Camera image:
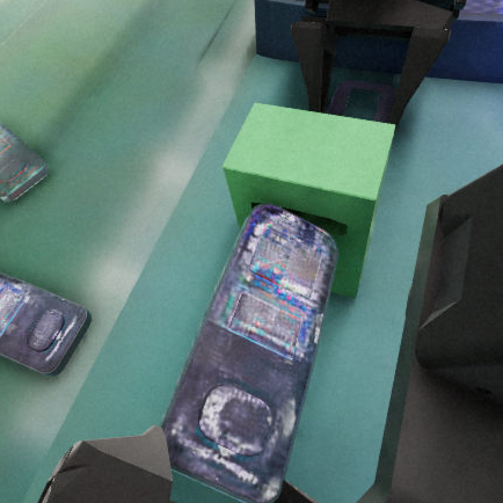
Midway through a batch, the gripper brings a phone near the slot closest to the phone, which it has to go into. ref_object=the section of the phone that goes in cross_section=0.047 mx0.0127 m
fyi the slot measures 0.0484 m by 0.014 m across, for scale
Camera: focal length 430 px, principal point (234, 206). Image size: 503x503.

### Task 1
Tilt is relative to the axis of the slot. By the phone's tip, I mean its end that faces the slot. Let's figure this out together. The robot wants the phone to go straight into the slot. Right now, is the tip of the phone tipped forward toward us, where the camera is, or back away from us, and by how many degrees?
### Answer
Back away from us, 6 degrees.

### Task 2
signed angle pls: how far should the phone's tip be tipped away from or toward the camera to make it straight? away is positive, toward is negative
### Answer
-6°

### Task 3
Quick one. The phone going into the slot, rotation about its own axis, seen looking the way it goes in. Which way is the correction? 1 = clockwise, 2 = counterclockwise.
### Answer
2

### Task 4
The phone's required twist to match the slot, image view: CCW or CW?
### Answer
CCW

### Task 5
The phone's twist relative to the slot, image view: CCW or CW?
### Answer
CW

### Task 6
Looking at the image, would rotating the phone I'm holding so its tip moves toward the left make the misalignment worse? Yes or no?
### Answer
Yes

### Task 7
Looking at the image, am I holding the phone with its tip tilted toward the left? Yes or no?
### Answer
Yes

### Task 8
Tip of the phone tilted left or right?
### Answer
Left
